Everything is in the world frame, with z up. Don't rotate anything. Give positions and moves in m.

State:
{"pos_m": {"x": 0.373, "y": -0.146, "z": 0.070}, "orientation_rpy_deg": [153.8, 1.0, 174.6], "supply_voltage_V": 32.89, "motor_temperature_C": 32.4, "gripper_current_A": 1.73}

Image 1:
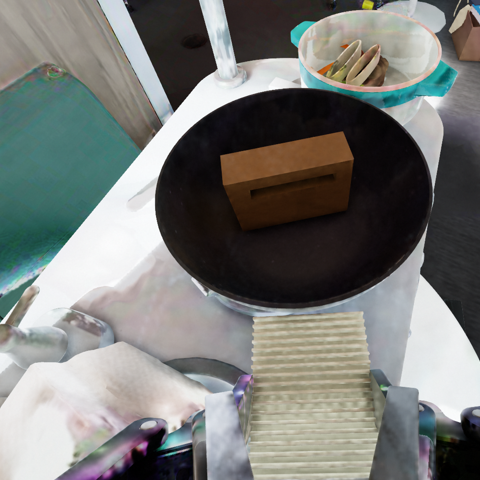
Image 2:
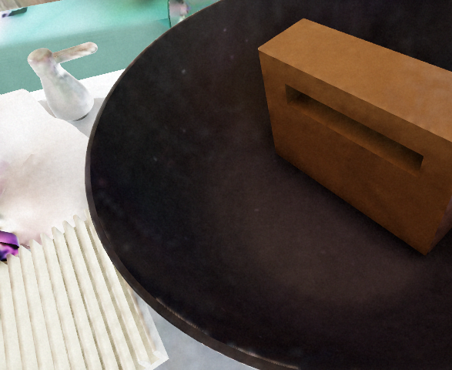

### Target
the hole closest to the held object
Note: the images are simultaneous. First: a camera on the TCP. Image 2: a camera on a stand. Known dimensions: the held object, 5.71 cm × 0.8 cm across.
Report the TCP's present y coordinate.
-0.146
